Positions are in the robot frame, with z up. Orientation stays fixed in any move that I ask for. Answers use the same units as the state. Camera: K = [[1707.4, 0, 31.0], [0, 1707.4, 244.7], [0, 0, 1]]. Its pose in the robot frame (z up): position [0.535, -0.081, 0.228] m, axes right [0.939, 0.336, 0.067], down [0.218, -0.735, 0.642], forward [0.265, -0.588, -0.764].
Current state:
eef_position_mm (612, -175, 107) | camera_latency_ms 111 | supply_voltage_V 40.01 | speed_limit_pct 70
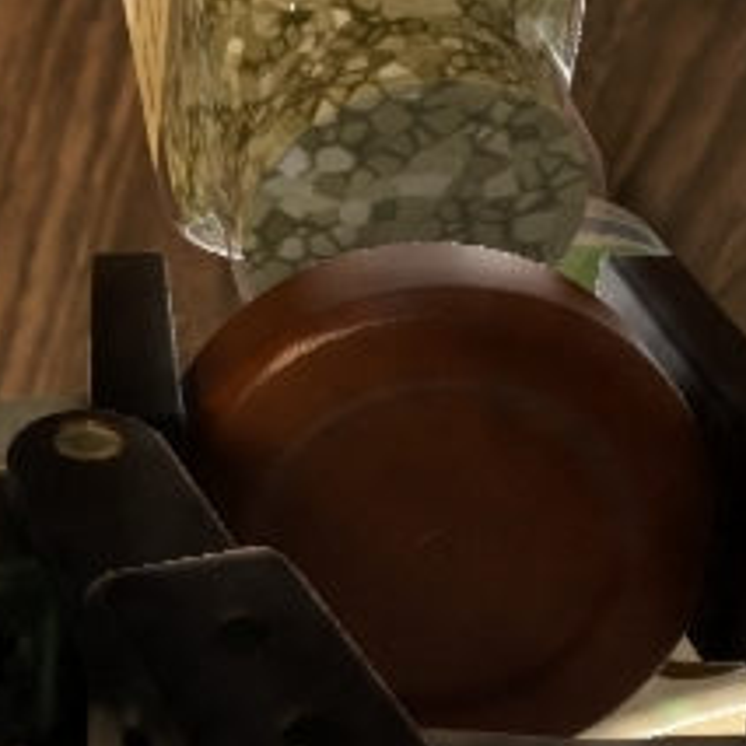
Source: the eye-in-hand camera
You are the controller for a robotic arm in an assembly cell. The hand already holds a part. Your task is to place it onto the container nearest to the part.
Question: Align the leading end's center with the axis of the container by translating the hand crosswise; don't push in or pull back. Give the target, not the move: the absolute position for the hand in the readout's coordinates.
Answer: (617, -169, 107)
